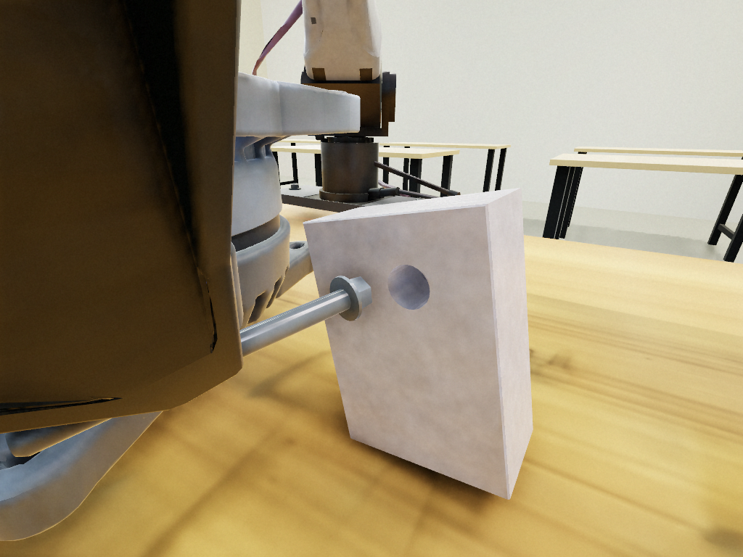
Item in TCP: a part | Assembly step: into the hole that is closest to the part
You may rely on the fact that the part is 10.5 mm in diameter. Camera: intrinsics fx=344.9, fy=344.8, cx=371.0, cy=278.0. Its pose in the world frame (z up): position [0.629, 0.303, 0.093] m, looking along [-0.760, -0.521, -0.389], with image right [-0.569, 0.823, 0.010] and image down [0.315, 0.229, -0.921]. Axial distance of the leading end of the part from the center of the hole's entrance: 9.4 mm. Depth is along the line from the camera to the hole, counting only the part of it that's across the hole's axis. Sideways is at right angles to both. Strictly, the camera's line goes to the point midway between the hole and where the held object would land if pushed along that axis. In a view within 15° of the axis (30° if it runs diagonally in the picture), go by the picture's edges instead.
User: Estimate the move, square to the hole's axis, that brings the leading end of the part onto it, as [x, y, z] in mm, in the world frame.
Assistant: [0.0, 6.6, -0.9]

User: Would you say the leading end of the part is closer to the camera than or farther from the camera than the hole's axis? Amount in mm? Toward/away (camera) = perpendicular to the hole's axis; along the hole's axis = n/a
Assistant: 4.4 mm farther

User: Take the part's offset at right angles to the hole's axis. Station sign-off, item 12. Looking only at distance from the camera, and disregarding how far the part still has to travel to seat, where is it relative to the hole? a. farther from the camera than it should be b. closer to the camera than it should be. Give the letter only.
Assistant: a

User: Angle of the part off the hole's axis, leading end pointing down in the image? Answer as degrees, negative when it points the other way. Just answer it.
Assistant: +6

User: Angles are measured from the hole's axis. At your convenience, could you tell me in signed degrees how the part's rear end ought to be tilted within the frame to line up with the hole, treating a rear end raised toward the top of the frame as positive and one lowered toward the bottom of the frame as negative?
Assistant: -6°

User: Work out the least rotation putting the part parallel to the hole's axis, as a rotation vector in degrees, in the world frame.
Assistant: [0, -3, 12]

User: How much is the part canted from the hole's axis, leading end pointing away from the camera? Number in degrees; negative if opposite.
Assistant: -11

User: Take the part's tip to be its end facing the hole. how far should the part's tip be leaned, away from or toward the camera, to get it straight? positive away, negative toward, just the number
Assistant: +11°

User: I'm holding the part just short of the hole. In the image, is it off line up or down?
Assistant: up

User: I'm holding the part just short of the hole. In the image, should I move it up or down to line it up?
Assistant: down

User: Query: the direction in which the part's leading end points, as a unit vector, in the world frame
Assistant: [-0.98, 0.21, 0.04]

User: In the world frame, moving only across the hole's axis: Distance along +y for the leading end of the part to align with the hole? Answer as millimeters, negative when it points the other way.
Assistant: +6.6

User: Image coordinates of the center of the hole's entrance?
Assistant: (407, 287)

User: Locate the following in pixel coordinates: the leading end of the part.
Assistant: (363, 290)

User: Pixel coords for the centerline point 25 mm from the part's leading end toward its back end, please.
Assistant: (265, 333)

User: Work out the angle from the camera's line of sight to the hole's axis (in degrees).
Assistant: 36

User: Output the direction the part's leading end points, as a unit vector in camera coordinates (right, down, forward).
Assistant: [0.73, -0.30, 0.62]

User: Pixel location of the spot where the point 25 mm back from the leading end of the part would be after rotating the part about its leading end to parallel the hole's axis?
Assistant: (281, 338)

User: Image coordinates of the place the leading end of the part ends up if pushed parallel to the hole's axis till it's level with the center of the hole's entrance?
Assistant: (385, 278)
